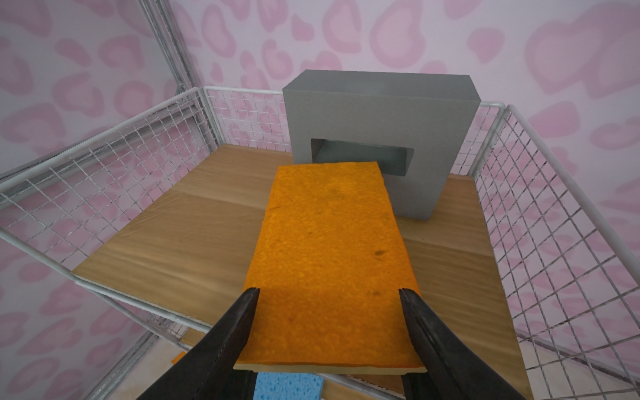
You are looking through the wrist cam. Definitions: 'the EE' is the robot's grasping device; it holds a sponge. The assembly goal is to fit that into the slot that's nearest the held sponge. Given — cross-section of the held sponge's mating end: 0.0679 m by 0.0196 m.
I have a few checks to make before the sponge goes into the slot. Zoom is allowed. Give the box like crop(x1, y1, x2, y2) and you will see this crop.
crop(150, 80, 470, 400)
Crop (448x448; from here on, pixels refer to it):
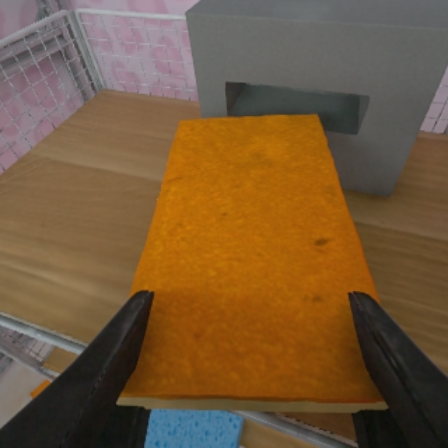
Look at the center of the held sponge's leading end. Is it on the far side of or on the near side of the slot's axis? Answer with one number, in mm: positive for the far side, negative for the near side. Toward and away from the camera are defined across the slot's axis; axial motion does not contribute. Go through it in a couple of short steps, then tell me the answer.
Leading end at (248, 129), slot at (291, 107)
Gap along the axis ≈ 17.0 mm
Pushed straight in, it lands at (256, 111)
Its miss has a component of 16.1 px to the far side
Scale that way ≈ 1.57 px/mm
Offset = 16.1 / 1.57 = 10.3 mm
Answer: 10.3
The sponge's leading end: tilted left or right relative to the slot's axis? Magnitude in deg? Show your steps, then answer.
Leading end at (248, 129)
50 mm back along its center line: (248, 204)
If it were straight, that would be at (212, 204)
The difference has a component of 33.2 px right
At about 2.55 px/mm, that's 33.2 / 2.55 = 13.0 mm
Its rear end leans asin(13.0 / 50) = 15° that way, so its leading end points left
Answer: 15 degrees left
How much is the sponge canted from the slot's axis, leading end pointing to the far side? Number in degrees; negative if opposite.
8
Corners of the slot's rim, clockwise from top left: (224, 79), (370, 95), (359, 136), (227, 116)
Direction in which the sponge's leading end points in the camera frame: [0.02, -0.66, 0.75]
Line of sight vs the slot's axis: 34 degrees
